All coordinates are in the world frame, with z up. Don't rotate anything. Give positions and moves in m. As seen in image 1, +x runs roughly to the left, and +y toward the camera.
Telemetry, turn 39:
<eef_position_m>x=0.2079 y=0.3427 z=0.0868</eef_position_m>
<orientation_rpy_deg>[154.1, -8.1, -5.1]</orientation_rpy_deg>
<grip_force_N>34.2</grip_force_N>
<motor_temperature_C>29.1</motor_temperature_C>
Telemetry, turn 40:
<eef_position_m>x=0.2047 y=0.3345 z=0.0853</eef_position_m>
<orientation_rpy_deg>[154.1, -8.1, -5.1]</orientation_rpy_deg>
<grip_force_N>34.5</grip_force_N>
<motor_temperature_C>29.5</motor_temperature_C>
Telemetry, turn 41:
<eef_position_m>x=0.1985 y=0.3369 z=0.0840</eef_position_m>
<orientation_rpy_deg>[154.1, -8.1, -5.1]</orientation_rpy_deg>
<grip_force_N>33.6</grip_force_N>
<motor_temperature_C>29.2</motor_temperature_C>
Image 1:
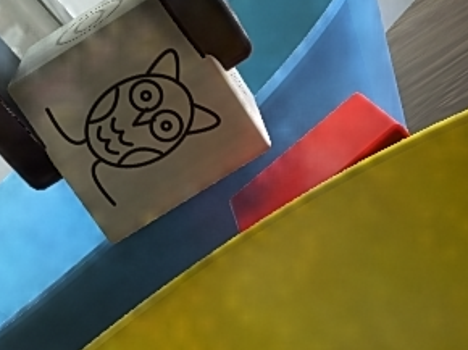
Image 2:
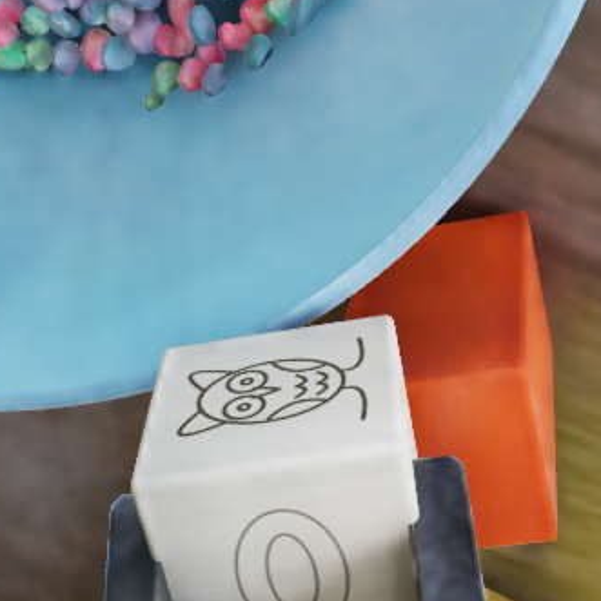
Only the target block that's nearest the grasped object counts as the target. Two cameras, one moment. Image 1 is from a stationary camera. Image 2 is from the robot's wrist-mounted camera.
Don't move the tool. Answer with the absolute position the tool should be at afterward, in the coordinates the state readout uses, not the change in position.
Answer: x=0.1985 y=0.3369 z=0.0840

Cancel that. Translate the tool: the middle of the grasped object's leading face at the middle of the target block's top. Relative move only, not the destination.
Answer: x=-0.0154 y=0.0146 z=-0.0084

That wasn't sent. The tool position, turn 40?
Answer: x=0.2047 y=0.3345 z=0.0853
